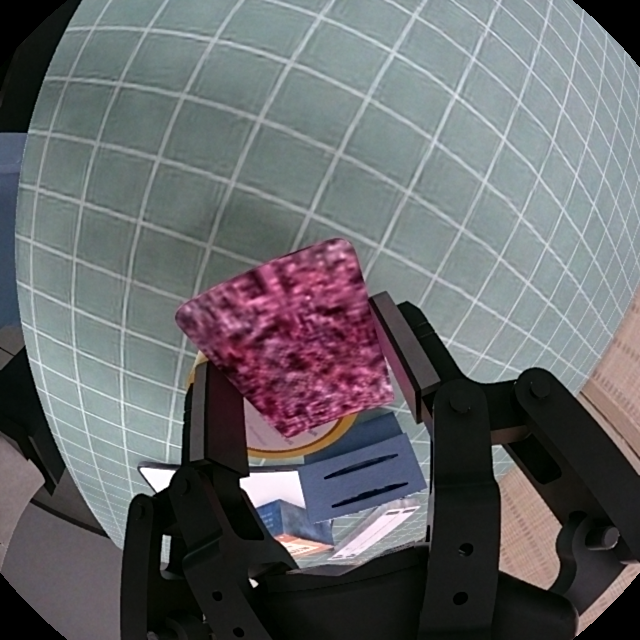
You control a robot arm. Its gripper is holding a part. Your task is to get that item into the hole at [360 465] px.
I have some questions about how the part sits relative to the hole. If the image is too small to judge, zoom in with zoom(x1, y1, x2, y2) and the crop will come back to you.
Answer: zoom(200, 200, 510, 510)
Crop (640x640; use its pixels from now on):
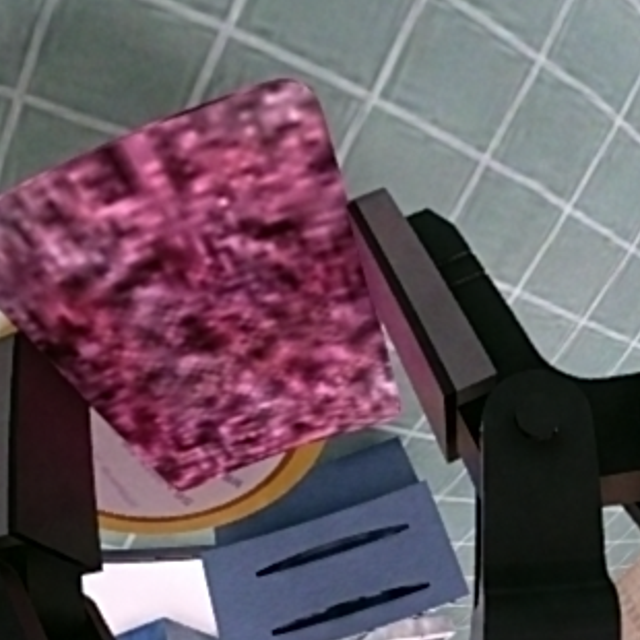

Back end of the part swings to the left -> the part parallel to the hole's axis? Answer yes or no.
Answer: No

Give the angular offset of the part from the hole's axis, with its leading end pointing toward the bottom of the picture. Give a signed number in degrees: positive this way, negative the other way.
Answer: 9

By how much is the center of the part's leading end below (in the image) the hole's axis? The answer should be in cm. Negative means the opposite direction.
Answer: -1.1

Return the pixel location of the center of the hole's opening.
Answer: (331,548)

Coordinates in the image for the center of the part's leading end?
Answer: (288,453)

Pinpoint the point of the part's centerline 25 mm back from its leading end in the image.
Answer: (254,398)

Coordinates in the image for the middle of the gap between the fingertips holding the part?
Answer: (201,315)

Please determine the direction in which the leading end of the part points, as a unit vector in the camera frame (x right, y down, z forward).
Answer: [0.32, 0.70, 0.64]

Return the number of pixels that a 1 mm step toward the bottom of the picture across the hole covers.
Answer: 2.7

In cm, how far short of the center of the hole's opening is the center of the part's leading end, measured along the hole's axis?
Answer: Hard to tell when looking along the axis: about 7.8 to 10 cm. A look from the side would help.

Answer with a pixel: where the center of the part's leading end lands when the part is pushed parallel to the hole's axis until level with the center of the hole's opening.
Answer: (331,519)

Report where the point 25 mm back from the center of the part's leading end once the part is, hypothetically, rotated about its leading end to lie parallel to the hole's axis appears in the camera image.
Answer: (263,414)
